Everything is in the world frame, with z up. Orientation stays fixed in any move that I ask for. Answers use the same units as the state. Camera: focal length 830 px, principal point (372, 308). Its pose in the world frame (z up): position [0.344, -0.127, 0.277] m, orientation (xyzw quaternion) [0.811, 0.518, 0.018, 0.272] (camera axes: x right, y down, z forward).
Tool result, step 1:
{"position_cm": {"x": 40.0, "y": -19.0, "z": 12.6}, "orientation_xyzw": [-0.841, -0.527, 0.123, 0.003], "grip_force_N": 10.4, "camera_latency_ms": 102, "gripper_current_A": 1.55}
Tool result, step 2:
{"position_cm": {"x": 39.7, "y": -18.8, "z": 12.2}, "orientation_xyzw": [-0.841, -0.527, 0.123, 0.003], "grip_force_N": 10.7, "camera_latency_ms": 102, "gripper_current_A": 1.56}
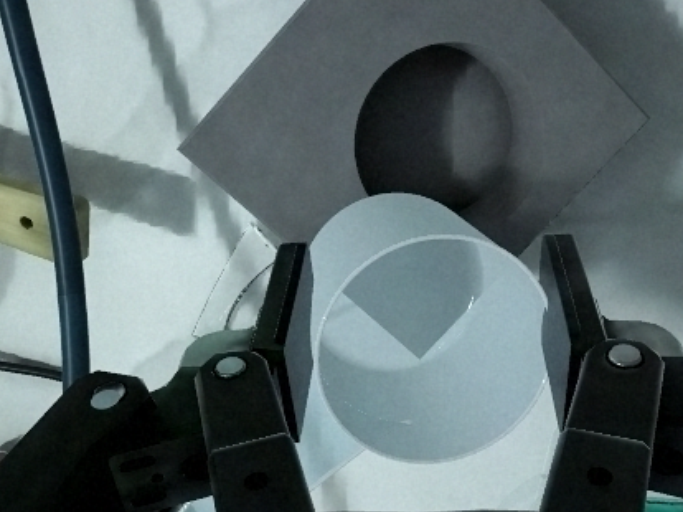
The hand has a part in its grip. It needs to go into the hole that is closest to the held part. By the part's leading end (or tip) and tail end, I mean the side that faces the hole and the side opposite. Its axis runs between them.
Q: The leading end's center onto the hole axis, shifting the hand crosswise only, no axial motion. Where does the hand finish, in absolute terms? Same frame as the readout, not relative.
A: {"x": 37.6, "y": -16.2, "z": 11.0}

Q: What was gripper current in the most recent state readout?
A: 1.56 A
